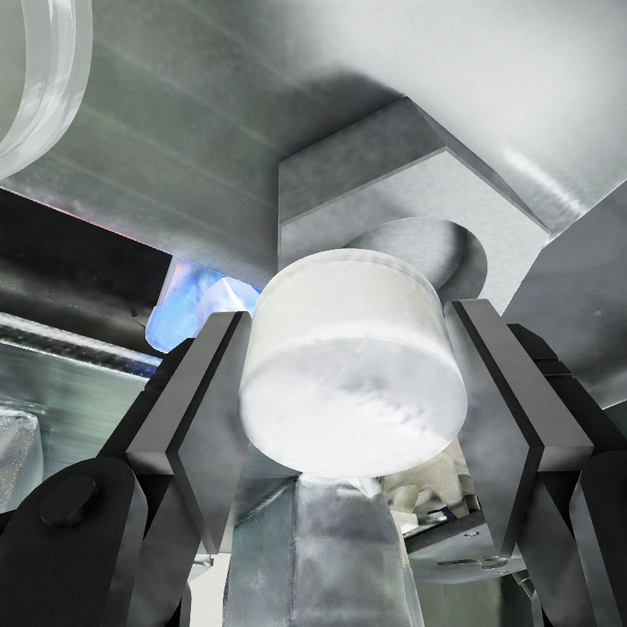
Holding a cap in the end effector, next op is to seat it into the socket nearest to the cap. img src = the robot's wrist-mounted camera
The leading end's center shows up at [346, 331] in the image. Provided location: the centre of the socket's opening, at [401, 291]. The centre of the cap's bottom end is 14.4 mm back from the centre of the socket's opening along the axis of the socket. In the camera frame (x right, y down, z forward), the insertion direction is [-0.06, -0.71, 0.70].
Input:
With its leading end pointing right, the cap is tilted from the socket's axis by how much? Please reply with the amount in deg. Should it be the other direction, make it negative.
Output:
+4

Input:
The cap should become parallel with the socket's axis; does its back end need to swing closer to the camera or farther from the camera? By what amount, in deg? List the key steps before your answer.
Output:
Leading end at [346, 331]
20 mm back along its center line: [349, 405]
If it were straight, that would be at [360, 413]
The difference has a component of 8.4 px closer to the camera
At about 2.97 px/mm, that's 8.4 / 2.97 = 2.8 mm
Its back end leans asin(2.8 / 20) = 8° that way, so its leading end points farther from the camera
=> 8 degrees farther

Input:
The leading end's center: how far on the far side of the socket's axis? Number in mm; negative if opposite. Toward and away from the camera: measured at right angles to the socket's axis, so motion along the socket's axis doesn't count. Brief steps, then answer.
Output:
Leading end at [346, 331], socket at [401, 291]
Gap along the axis ≈ 14.4 mm
Pushed straight in, it lands at [338, 287]
Its miss has a component of 19.3 px closer to the camera
Scale that way ≈ 2.95 px/mm
Offset = 19.3 / 2.95 = 6.5 mm
=> -6.5
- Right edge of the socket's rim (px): [487, 268]
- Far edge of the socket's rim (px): [410, 342]
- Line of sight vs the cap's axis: 41 degrees
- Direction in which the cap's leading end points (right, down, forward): [0.04, -0.62, 0.78]
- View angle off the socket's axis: 45 degrees
